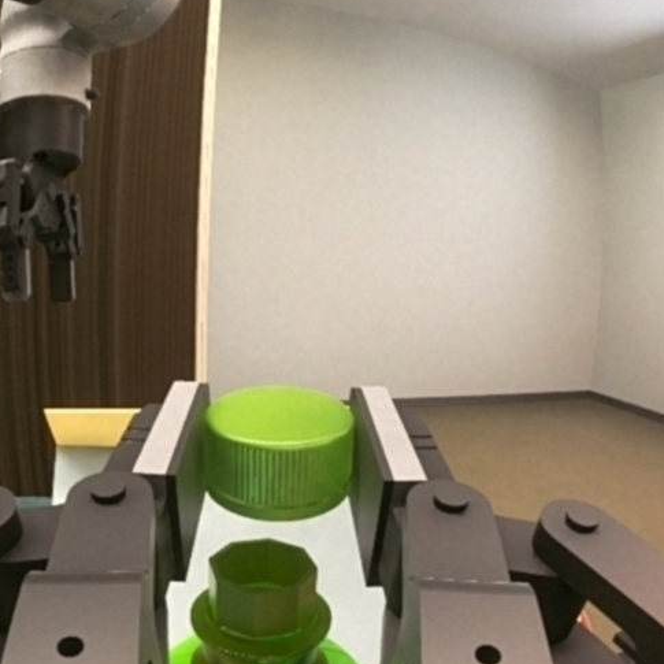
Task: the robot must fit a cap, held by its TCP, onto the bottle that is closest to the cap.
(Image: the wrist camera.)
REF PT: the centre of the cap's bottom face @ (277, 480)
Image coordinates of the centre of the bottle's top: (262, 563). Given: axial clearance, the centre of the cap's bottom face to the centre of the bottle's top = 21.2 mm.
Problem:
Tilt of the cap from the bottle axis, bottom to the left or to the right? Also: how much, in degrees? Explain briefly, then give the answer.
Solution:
Bottom at (277, 480)
10 mm back along its center line: (278, 437)
If it were straight, that would be at (279, 435)
The difference has a component of 0.7 px to the left
At about 4.99 px/mm, that's 0.7 / 4.99 = 0.1 mm
Its tail end leans asin(0.1 / 10) = 1° that way, so its bottom points to the right
Final answer: 1° right

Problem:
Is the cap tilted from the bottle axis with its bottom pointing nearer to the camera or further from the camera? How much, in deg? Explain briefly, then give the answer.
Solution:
Bottom at (277, 480)
10 mm back along its center line: (278, 437)
If it were straight, that would be at (279, 435)
The difference has a component of 2.2 px nearer to the camera
At about 1.51 px/mm, that's 2.2 / 1.51 = 1.5 mm
Its tail end leans asin(1.5 / 10) = 9° that way, so its bottom points further from the camera
Final answer: 9° further

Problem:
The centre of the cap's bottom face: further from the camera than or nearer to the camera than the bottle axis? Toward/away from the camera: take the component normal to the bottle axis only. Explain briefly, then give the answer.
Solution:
Bottom at (277, 480), bottle at (262, 563)
Gap along the axis ≈ 21.2 mm
Pushed straight on, it lands at (274, 567)
Its miss has a component of 3.6 px nearer to the camera
Scale that way ≈ 2.3 px/mm
Offset = 3.6 / 2.3 = 1.6 mm
Final answer: Nearer
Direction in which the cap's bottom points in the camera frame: [-0.02, 0.94, 0.33]
